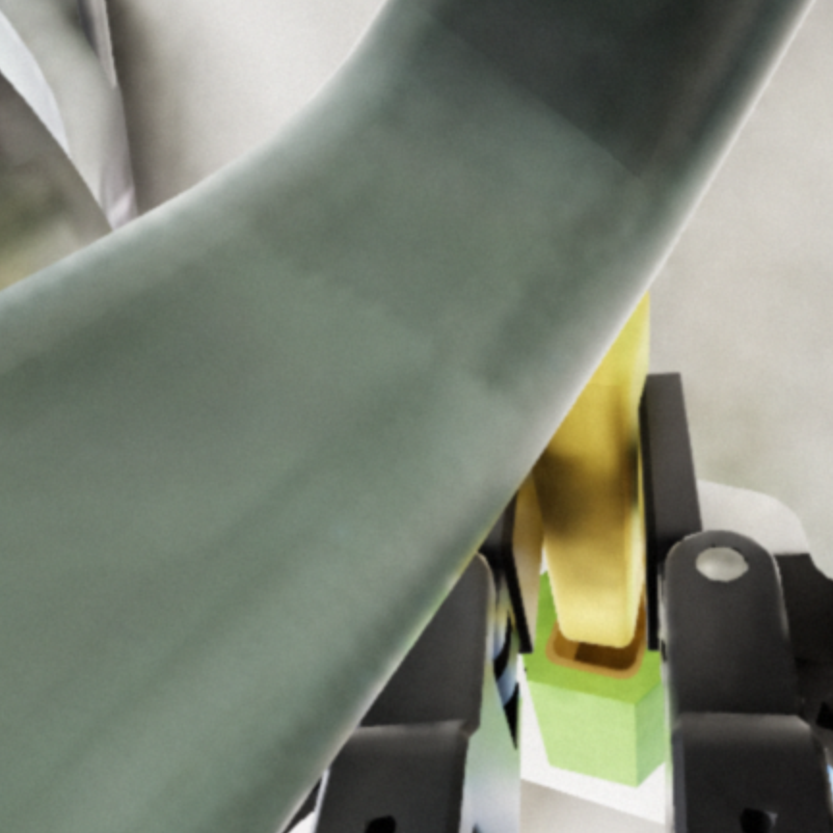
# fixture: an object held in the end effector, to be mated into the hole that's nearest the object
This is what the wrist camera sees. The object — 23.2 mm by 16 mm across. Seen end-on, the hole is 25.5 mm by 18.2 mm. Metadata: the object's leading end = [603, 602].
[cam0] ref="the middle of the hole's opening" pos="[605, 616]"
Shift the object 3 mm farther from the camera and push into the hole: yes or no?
No. That move goes the wrong way. Swing the object's rear end 7° farther from the camera, pivoting on its leading end. Roll it 5° clockwise, as seen from its rear end. Move the object 3 mm closer to the camera. Then push it straight in.

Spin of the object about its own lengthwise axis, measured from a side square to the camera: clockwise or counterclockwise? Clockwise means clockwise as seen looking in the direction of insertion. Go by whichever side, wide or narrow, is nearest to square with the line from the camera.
Clockwise

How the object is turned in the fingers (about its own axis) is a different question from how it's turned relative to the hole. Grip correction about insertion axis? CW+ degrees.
-11°

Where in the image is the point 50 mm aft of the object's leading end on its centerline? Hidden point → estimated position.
[590, 446]

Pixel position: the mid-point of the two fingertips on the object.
[588, 433]

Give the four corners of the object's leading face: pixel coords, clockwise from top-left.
[579, 557], [644, 564], [629, 651], [560, 642]

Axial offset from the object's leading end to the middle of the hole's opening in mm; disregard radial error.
1 mm

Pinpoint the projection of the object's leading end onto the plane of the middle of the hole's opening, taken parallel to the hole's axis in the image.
[604, 605]

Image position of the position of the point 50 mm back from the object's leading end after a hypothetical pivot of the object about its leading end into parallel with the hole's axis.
[588, 419]
